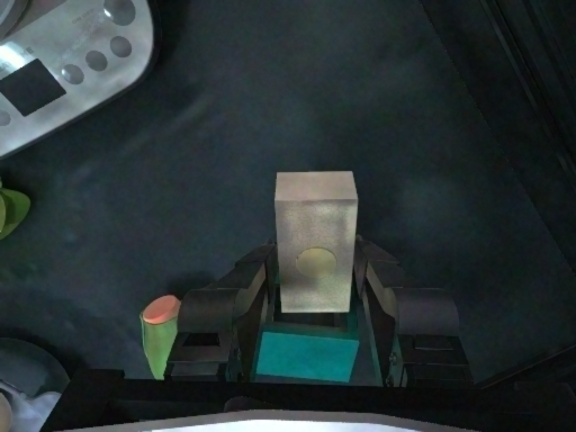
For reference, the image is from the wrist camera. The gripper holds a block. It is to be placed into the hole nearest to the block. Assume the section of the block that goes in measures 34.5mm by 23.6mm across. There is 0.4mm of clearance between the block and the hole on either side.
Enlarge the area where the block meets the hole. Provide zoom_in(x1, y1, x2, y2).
zoom_in(220, 170, 430, 380)
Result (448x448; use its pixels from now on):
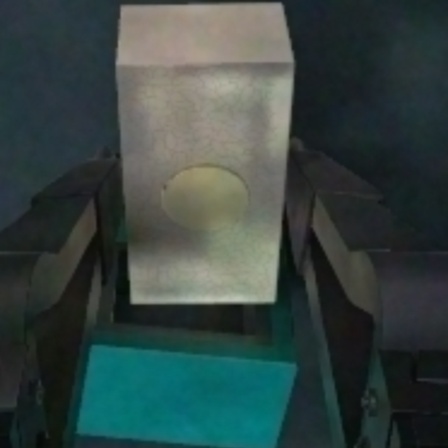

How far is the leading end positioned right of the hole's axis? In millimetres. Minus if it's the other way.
3.3
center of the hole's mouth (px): (184, 290)

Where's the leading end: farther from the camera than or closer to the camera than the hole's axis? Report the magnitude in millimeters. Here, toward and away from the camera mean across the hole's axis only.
farther, 2.3 mm
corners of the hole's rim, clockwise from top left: (118, 249), (252, 262), (256, 335), (110, 322)

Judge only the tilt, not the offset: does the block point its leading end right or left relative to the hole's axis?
right

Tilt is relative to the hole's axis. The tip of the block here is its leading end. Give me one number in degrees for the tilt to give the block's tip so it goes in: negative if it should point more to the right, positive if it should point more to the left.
+6°
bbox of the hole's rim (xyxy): [110, 249, 256, 335]
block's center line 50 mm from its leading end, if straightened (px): (227, 107)
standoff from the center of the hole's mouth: 7.2 mm
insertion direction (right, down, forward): [-0.08, 0.81, 0.59]
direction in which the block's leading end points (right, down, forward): [0.03, 0.80, 0.60]
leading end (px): (201, 267)

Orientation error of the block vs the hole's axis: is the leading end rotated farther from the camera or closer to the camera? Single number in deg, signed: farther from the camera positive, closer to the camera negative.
2
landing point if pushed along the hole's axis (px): (198, 286)
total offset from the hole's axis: 4.0 mm
